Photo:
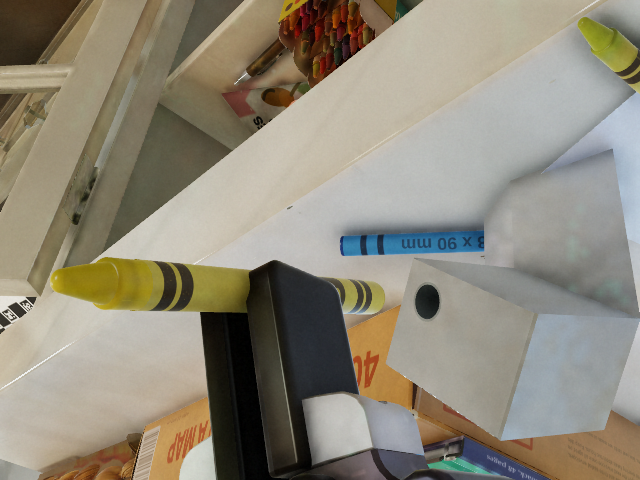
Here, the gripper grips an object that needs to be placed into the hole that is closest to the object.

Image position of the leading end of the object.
[371, 297]
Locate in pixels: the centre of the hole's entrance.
[427, 301]
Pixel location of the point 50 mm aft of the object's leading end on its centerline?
[241, 290]
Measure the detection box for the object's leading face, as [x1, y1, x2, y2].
[357, 281, 386, 314]
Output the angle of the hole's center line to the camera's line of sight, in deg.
46°
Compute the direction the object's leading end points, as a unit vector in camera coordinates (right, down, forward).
[0.55, 0.09, 0.83]
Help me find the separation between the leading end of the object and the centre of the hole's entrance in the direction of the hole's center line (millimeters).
22.5 mm
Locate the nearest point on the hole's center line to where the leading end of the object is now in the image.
[361, 297]
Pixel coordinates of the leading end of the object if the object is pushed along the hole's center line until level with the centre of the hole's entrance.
[437, 301]
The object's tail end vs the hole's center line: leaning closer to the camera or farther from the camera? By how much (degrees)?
closer, 21°
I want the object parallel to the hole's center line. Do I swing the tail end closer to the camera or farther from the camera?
farther
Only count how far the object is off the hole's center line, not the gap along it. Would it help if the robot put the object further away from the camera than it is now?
Yes
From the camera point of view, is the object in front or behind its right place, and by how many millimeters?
In front, 3.8 mm
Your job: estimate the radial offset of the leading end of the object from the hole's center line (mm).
3.8 mm
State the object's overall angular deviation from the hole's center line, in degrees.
21°
